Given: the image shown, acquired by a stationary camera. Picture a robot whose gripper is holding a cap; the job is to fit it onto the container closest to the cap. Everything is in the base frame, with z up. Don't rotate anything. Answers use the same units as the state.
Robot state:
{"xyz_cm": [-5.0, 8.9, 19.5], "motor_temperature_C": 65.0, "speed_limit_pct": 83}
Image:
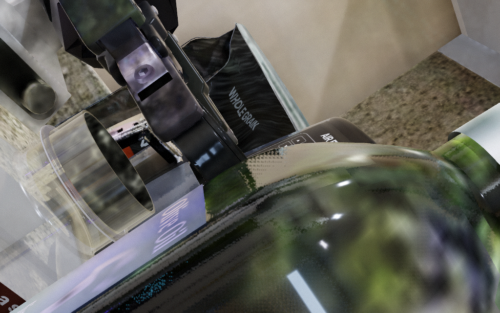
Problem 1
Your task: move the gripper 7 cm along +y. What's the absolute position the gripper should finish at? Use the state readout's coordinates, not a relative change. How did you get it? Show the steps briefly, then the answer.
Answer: Now at [-5.0, 8.9, 19.5]
Move by [0.0, 7.0, 0.0]
x: -5.0 + 0.0 = -5.0
y: 8.9 + 7.0 = 15.9
z: 19.5 + 0.0 = 19.5
Final answer: [-5.0, 15.9, 19.5]

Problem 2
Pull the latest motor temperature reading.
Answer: 65.0 C
